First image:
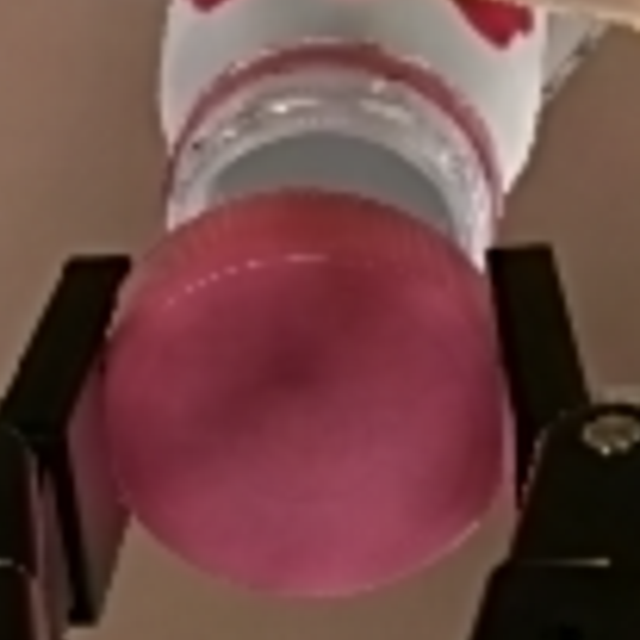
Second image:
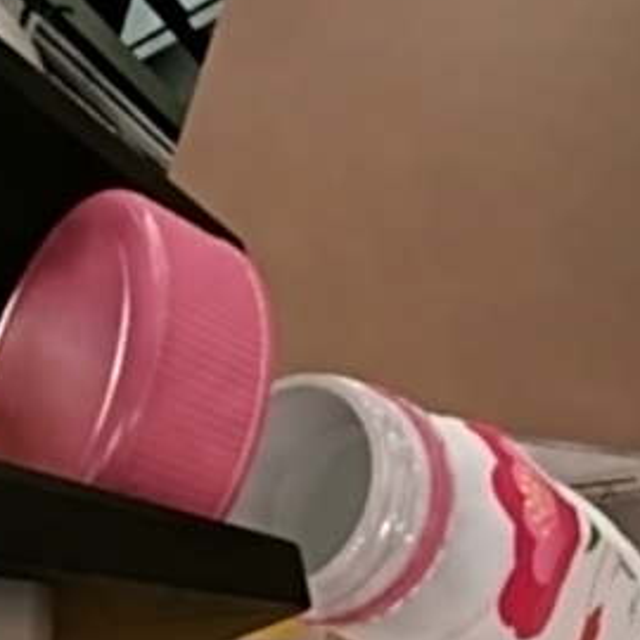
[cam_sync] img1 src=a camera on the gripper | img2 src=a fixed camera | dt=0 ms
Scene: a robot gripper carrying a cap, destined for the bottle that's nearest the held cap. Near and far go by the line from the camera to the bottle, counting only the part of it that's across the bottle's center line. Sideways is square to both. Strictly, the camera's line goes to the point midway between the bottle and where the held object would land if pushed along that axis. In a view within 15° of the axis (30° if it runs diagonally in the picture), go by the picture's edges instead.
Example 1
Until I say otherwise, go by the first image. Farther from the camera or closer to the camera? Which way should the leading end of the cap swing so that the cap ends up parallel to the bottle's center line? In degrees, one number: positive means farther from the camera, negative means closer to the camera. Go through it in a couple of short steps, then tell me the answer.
Leading end at (308, 378)
10 mm back along its center line: (303, 425)
If it were straight, that would be at (300, 433)
The difference has a component of 8.0 px closer to the camera
At about 8.55 px/mm, that's 8.0 / 8.55 = 0.9 mm
Its tail end leans asin(0.9 / 10) = 5° that way, so its leading end points farther from the camera
Answer: -5
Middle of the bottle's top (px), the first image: (323, 254)
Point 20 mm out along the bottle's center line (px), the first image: (310, 343)
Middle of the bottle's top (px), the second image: (279, 483)
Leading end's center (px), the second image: (141, 421)
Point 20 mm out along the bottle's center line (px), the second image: (180, 442)
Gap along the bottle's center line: 26.2 mm
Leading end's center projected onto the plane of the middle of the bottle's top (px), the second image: (281, 480)
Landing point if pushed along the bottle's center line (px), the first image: (327, 257)

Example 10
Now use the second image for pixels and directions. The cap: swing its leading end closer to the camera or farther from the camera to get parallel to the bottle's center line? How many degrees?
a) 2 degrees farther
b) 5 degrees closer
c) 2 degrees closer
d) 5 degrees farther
d
